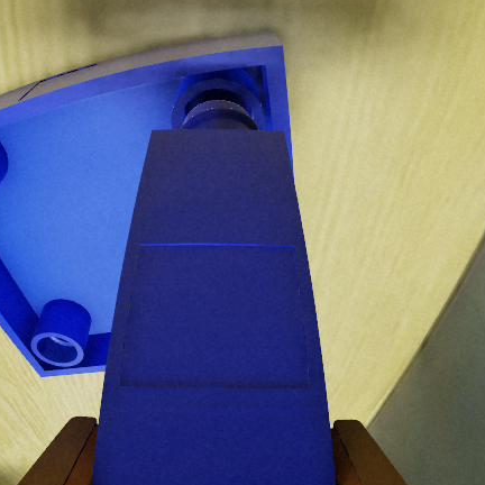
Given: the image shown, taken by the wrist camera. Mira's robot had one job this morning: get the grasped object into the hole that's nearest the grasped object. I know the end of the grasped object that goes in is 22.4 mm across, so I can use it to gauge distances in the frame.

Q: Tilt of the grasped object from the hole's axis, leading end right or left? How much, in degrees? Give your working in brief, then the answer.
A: Leading end at [217, 129]
50 mm back along its center line: [215, 254]
If it were straight, that would be at [217, 229]
The difference has a component of 1.4 px left
At about 5.03 px/mm, that's 1.4 / 5.03 = 0.3 mm
Its rear end leans asin(0.3 / 50) = 0° that way
Answer: 0 deg
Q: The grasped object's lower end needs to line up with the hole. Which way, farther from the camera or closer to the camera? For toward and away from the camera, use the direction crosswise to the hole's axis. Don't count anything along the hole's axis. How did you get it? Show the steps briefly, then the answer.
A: Leading end at [217, 129], hole at [217, 121]
Gap along the axis ≈ 23.7 mm
Pushed straight in, it lands at [218, 102]
Its miss has a component of 18.6 px closer to the camera
Scale that way ≈ 2.65 px/mm
Offset = 18.6 / 2.65 = 7.0 mm
Answer: farther
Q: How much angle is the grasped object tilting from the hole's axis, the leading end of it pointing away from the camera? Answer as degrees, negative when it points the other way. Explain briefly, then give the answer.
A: Leading end at [217, 129]
50 mm back along its center line: [215, 254]
If it were straight, that would be at [217, 229]
The difference has a component of 26.3 px farther from the camera
At about 3.93 px/mm, that's 26.3 / 3.93 = 6.7 mm
Its rear end leans asin(6.7 / 50) = 8° that way, so its leading end points closer to the camera
Answer: -8
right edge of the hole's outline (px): [253, 122]
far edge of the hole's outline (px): [217, 152]
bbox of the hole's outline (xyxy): [181, 89, 253, 152]
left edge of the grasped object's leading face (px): [181, 129]
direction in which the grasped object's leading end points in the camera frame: [0.00, -0.87, 0.50]
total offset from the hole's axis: 7.0 mm
